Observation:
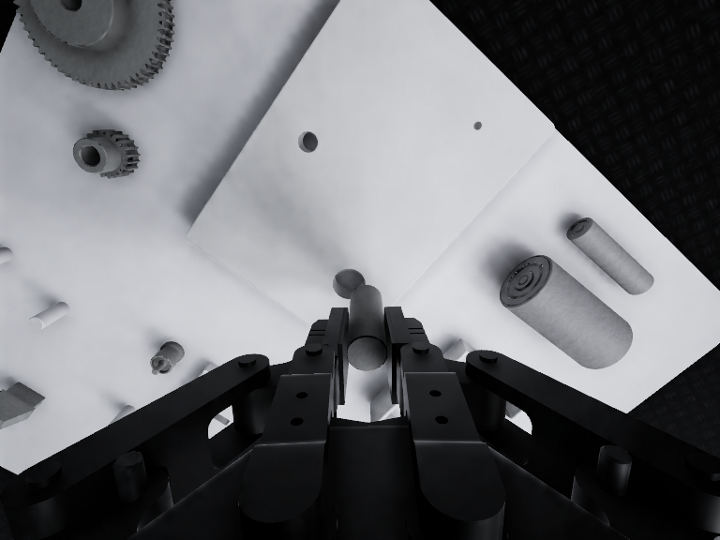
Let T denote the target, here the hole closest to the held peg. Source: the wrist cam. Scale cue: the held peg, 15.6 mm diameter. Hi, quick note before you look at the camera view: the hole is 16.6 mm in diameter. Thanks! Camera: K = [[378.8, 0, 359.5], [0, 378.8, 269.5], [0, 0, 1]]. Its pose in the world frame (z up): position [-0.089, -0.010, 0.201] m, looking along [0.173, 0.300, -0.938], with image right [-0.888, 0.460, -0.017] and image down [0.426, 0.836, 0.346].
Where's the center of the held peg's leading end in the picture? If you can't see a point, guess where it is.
(366, 298)
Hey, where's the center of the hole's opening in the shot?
(348, 284)
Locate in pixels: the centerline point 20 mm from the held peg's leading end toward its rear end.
(366, 317)
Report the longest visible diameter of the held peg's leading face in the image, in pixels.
32 px
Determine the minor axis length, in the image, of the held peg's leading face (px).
29 px
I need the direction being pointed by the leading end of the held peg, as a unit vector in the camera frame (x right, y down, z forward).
[0.01, -0.35, 0.94]
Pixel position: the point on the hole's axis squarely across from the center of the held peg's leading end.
(348, 292)
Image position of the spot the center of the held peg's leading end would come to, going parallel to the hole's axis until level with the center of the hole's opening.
(366, 290)
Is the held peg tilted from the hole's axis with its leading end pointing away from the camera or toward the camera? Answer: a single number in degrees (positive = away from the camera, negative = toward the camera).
0
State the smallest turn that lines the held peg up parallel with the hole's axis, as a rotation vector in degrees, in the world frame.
[0, 0, 0]
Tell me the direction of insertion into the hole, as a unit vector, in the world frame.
[0.00, 0.00, -1.00]
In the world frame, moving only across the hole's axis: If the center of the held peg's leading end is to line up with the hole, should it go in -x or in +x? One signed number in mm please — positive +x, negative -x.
6.3
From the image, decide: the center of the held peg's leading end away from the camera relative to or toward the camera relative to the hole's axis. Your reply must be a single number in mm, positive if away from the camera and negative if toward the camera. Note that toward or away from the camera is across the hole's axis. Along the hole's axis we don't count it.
3.0
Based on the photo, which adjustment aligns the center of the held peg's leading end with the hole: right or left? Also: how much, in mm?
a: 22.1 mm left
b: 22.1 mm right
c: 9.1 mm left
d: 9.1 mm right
c
